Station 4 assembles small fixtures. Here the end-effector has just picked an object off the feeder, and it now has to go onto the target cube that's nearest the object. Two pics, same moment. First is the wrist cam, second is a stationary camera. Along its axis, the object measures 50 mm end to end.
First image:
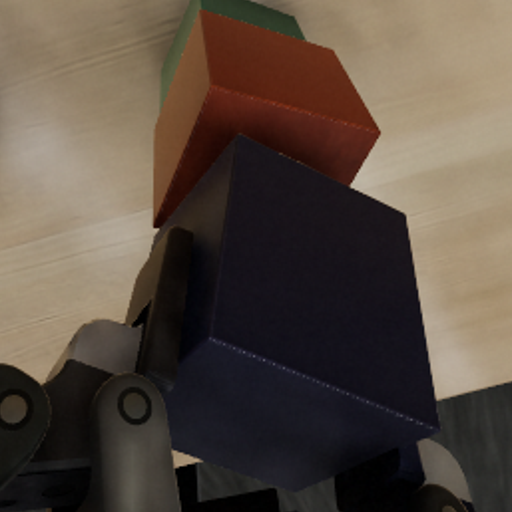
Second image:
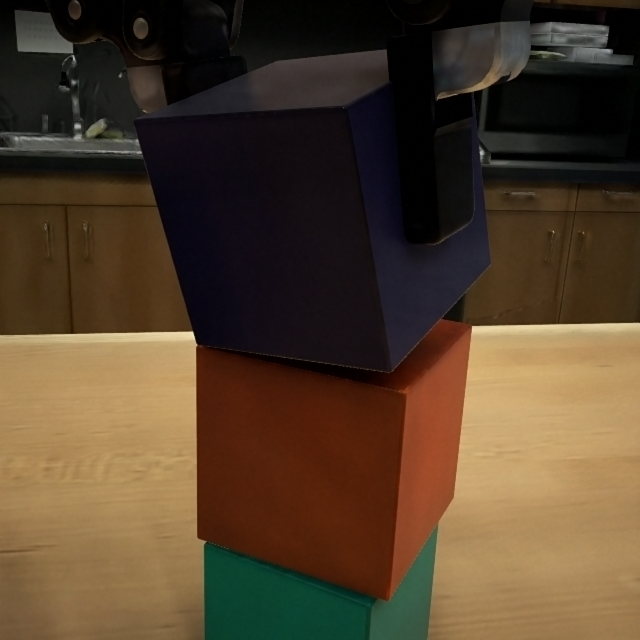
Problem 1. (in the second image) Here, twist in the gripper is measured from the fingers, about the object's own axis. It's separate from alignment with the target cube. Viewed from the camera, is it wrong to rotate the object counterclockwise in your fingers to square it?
No
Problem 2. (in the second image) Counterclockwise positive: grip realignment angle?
+2°
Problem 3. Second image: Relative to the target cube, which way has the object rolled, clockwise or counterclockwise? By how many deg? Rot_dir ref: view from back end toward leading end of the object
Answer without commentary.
clockwise, 8 degrees
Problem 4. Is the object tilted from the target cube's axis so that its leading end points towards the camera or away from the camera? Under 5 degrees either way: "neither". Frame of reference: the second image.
away
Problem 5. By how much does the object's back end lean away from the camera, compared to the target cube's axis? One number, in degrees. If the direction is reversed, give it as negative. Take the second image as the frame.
-8
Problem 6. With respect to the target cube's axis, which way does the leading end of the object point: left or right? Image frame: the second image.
right
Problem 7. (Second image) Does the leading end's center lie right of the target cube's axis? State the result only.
yes
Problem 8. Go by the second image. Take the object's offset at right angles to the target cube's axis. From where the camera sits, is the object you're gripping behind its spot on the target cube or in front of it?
In front
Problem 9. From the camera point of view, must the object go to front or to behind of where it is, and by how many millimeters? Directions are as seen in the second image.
To behind, 6.9 mm
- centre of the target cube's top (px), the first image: (264, 182)
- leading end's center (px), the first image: (272, 224)
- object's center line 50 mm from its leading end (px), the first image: (258, 428)
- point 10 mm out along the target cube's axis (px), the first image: (270, 207)
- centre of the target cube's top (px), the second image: (342, 333)
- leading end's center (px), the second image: (347, 304)
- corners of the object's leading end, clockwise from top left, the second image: (195, 345), (316, 255), (492, 265), (391, 374)
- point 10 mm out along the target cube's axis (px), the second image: (344, 293)
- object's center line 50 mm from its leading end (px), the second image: (303, 80)
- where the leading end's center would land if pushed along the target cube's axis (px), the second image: (345, 343)
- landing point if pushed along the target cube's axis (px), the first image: (266, 200)
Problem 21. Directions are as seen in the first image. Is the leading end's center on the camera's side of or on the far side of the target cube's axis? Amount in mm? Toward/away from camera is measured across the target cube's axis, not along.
far side, 6.9 mm
